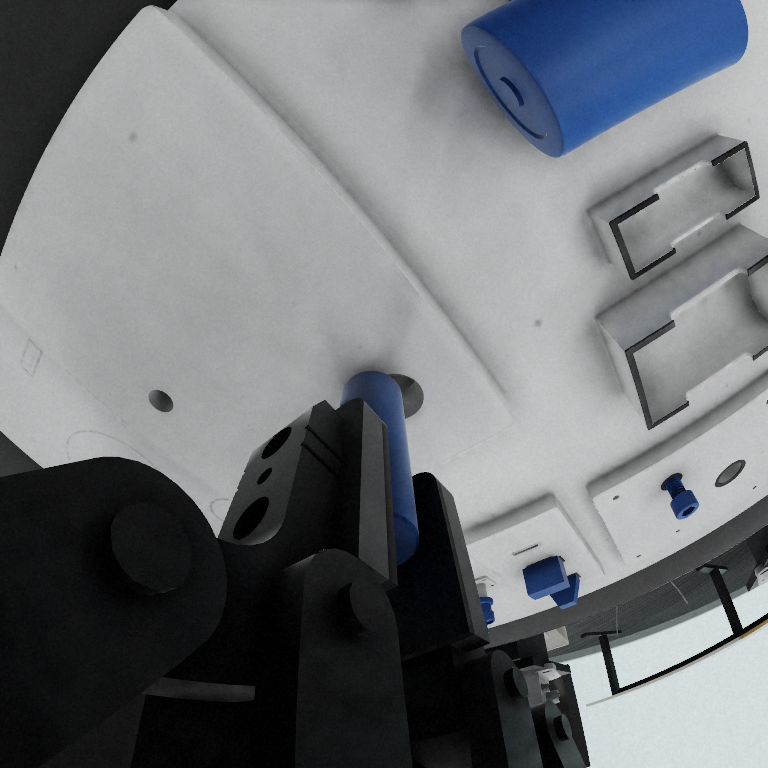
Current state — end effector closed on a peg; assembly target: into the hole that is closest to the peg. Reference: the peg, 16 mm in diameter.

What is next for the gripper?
Swing the peg's rear end 10.7° away from the viewer, pivoting on its leading end. Shift the peg 0.0059 m to the right and 0.0041 m away from the viewer. Then guide it straight in.
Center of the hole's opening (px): [393, 398]
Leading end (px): [371, 397]
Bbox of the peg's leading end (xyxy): [341, 369, 401, 422]
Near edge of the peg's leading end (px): [371, 369]
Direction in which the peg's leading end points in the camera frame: [-0.02, -0.45, 0.89]
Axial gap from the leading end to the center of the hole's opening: 0.0044 m
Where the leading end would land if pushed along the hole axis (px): [372, 387]
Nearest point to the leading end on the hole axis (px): [393, 409]
